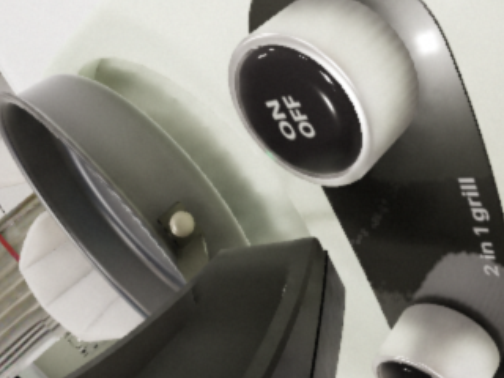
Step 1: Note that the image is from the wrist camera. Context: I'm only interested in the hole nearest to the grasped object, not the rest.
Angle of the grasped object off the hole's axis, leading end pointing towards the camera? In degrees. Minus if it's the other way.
1

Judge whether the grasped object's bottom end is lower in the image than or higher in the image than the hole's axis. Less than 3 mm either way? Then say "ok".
higher

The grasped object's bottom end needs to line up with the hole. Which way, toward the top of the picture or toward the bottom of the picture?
down

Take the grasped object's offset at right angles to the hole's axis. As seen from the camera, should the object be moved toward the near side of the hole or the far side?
near

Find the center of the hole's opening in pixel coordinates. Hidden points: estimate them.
(184, 213)

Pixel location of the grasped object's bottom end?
(151, 200)

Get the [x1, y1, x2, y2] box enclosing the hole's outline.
[74, 58, 330, 337]

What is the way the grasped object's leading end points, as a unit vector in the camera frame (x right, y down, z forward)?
[0.69, -0.61, 0.38]

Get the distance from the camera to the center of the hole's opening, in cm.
20.4 cm

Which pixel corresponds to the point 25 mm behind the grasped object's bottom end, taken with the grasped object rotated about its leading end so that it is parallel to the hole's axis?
(111, 234)
